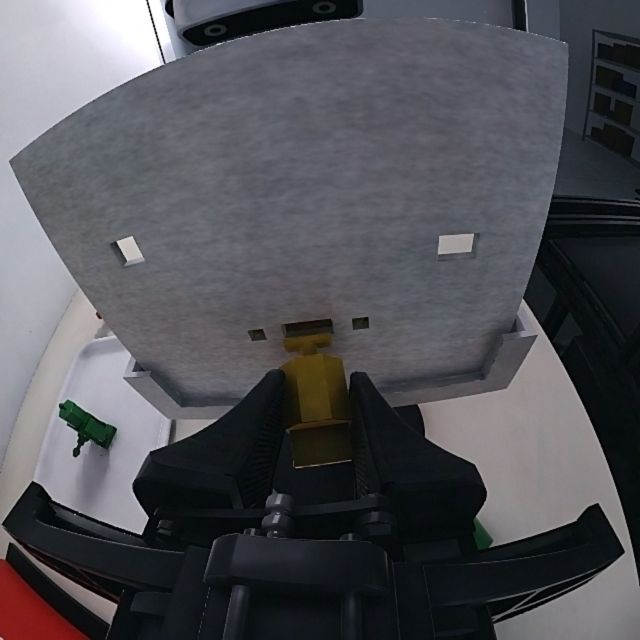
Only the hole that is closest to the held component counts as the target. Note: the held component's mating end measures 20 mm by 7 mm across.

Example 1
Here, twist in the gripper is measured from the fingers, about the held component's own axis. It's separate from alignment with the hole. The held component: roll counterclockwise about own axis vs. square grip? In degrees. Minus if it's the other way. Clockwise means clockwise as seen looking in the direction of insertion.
4
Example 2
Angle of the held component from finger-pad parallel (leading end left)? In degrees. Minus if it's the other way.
9
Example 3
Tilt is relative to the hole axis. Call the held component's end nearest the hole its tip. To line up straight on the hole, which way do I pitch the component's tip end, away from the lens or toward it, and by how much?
Away from the lens, 13°
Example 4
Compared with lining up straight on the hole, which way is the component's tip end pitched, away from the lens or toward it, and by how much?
Toward the lens, 13°
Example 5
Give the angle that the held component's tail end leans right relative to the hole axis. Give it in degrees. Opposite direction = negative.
8
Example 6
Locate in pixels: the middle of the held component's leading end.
(307, 337)
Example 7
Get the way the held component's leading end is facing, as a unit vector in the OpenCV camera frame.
[-0.13, -0.85, 0.51]
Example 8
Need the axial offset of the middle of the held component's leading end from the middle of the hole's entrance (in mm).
4.7 mm
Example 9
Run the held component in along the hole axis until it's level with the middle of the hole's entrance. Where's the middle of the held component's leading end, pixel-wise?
(307, 329)
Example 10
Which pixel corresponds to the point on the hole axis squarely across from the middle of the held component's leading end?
(307, 337)
